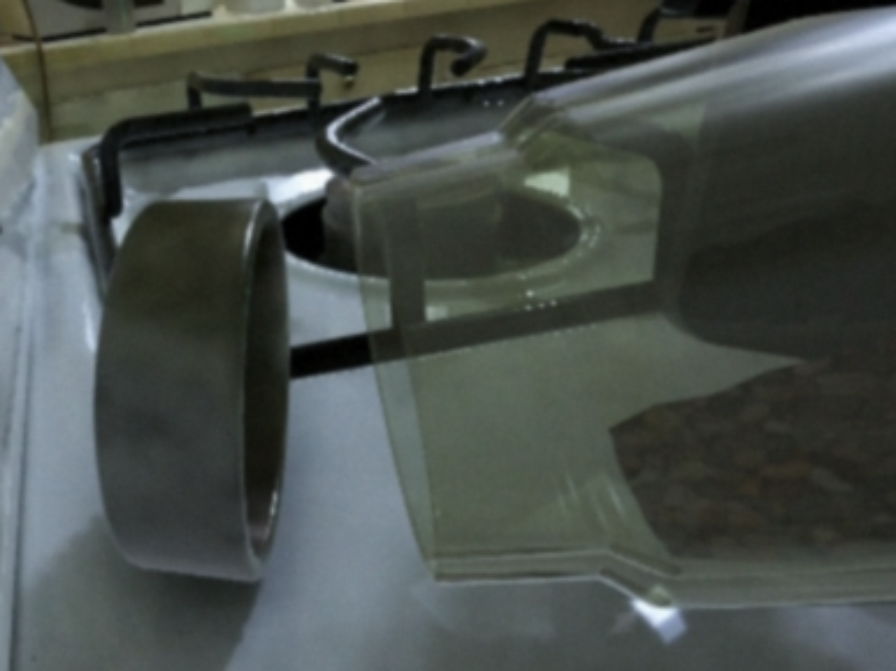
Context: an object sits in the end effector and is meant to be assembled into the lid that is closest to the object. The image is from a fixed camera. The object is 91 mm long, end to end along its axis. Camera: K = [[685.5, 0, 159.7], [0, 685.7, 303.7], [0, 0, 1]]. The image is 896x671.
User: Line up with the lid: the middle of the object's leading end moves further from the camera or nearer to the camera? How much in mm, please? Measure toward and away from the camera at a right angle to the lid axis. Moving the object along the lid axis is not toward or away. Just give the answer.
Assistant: 13.1 mm further

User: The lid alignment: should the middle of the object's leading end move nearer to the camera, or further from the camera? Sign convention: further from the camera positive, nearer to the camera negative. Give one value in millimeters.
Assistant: 13.1

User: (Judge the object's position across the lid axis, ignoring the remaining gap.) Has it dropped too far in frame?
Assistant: No

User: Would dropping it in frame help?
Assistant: Yes

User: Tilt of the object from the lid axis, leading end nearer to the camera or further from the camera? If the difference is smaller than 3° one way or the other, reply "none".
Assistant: further

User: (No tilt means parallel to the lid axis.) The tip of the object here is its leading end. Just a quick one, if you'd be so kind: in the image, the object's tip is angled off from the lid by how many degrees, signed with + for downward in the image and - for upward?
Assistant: +11°

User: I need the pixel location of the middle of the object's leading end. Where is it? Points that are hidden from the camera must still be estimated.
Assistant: (395, 367)

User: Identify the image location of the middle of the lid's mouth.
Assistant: (271, 384)

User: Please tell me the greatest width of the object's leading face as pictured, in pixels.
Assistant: 424

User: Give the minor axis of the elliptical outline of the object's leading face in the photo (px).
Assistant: 35

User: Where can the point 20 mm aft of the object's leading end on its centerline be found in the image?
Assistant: (644, 329)

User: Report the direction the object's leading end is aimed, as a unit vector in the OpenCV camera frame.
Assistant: [-0.91, 0.20, 0.37]

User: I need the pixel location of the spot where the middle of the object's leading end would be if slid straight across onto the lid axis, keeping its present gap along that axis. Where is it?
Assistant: (389, 390)

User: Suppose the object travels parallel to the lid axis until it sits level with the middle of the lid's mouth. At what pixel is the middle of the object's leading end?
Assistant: (255, 362)

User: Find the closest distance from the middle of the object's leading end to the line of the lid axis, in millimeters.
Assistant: 13.3
